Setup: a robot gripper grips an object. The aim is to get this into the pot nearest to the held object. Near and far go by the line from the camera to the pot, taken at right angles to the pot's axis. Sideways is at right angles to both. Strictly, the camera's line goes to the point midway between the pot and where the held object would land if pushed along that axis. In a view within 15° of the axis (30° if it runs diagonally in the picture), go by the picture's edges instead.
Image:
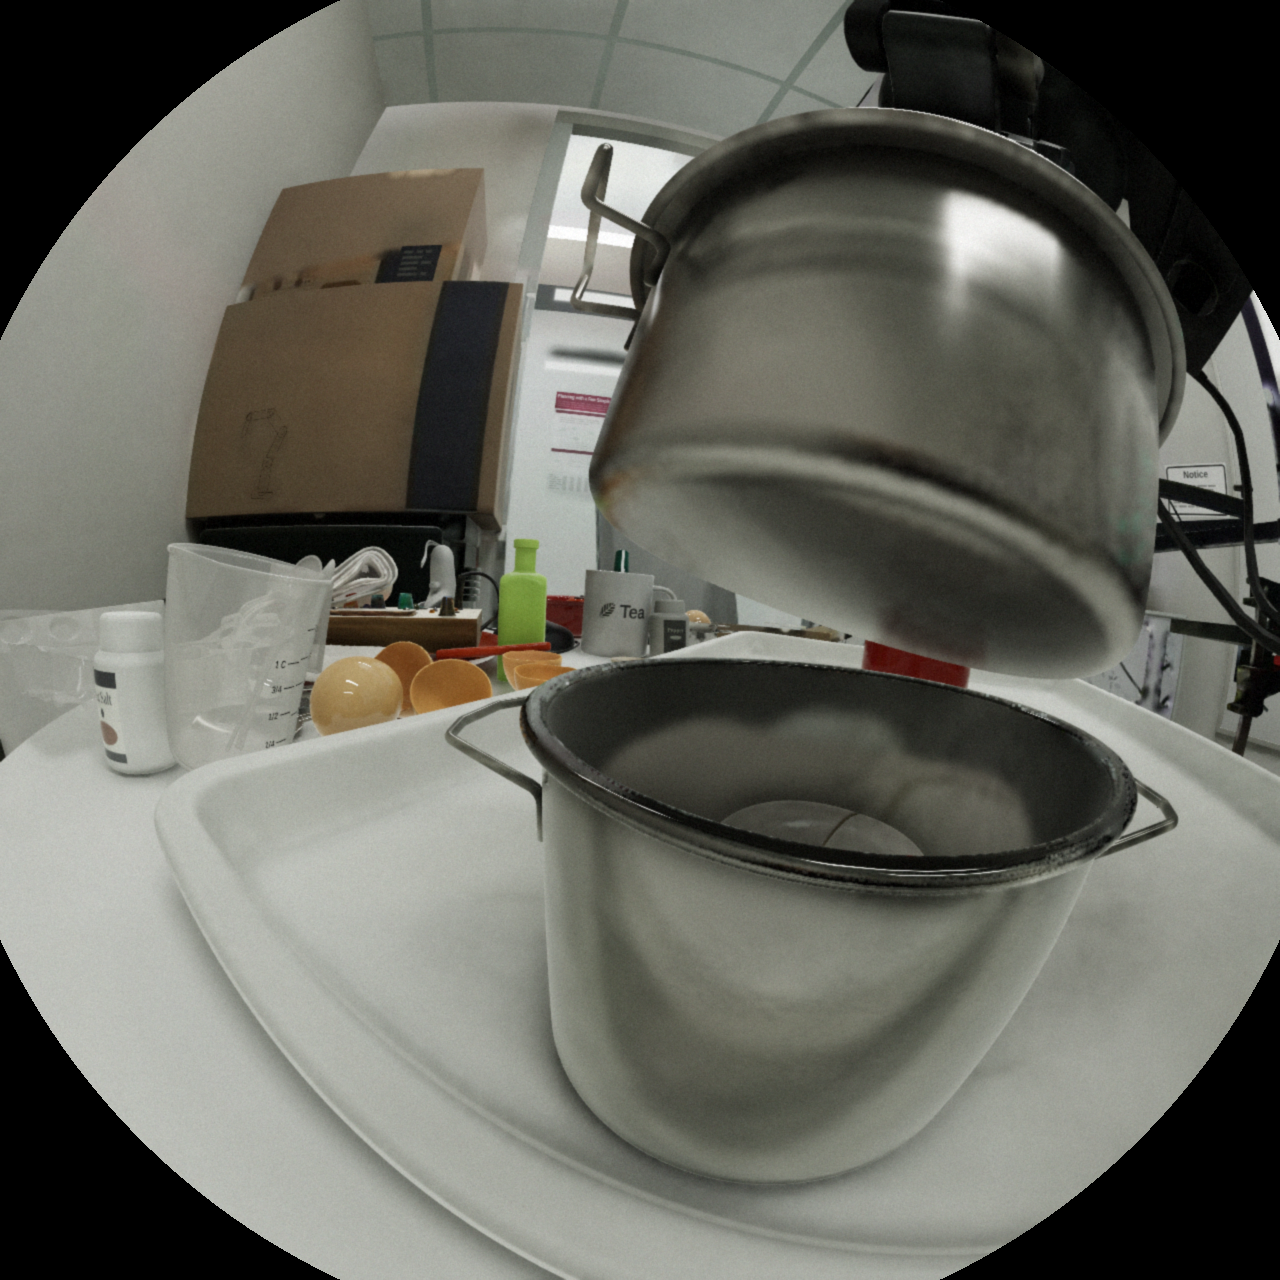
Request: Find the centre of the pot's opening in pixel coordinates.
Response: [837, 708]
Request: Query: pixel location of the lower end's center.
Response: [851, 602]
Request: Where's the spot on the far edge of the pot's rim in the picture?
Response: [843, 668]
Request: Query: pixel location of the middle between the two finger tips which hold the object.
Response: [860, 500]
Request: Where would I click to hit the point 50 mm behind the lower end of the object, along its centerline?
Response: [905, 346]
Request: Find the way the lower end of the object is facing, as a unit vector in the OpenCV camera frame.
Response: [-0.32, 0.95, 0.02]
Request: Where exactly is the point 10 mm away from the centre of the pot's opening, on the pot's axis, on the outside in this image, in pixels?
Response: [845, 646]
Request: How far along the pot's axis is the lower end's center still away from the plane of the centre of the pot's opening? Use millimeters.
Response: 17 mm
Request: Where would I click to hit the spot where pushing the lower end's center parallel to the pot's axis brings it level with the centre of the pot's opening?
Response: [838, 711]
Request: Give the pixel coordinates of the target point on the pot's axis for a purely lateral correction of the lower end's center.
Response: [850, 601]
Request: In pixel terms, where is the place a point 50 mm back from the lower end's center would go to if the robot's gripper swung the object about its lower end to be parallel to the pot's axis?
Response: [851, 308]
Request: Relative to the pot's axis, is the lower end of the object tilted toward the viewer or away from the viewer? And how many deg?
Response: Toward, 12 degrees
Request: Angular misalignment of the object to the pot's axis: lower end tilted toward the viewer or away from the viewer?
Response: Toward
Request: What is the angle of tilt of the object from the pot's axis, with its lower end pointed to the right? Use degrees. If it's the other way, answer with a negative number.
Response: -11
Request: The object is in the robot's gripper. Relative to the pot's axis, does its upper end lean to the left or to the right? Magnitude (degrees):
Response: Right, 11 degrees
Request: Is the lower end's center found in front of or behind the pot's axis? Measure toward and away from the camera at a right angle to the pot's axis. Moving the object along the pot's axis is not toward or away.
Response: In front
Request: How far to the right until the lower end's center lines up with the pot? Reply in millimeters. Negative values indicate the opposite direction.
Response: 0
